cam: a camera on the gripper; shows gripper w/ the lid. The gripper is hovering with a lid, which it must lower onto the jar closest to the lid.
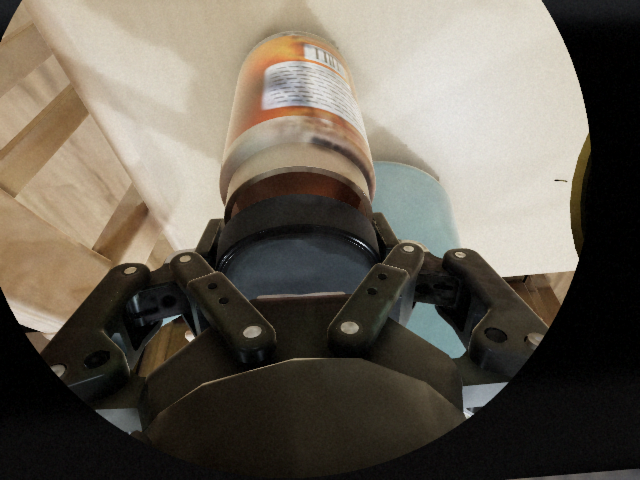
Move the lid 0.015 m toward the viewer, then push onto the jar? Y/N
Yes. It's already straight, so go ahead.
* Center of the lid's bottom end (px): (298, 251)
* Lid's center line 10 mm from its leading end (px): (299, 268)
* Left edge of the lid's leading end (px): (219, 254)
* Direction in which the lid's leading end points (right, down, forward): [-0.07, -0.76, 0.64]
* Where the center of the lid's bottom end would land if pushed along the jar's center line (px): (298, 246)
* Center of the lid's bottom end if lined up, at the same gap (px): (299, 230)
